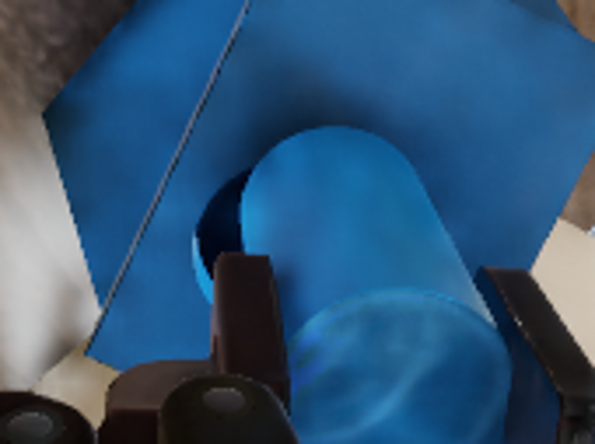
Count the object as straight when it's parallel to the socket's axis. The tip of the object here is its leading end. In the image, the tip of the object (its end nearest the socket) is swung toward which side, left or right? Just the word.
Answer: left
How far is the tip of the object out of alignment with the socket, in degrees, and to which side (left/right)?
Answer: 3 degrees, left
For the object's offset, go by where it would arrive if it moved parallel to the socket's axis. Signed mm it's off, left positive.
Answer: -6.9 mm
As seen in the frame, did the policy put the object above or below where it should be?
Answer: Above
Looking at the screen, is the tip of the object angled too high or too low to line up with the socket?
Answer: Too high
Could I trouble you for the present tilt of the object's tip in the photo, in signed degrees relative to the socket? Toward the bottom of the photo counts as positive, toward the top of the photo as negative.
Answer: -11°
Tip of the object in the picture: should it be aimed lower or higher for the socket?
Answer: lower
